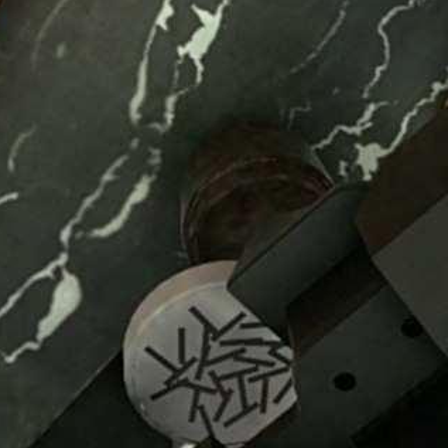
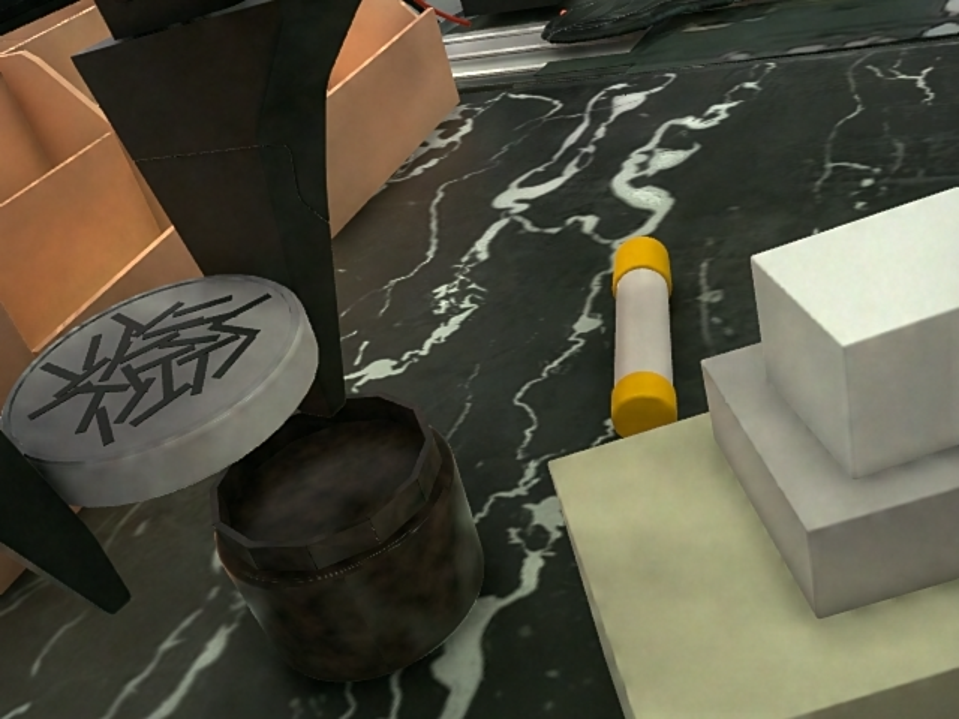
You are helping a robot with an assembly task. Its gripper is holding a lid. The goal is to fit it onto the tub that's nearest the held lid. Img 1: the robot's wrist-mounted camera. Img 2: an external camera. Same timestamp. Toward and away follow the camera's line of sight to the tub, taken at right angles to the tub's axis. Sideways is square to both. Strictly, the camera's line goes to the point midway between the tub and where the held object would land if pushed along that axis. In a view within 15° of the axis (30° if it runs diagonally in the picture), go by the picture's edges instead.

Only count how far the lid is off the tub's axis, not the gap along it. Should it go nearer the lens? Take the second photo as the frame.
No

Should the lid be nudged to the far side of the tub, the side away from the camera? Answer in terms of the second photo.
Yes

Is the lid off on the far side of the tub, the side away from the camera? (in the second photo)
No

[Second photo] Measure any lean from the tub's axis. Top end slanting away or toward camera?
toward

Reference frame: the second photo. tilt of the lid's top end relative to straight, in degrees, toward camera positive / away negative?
+3°

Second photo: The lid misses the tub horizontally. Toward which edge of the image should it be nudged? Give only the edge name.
right

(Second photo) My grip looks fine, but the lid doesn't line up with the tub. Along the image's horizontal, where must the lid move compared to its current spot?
To the right of it.
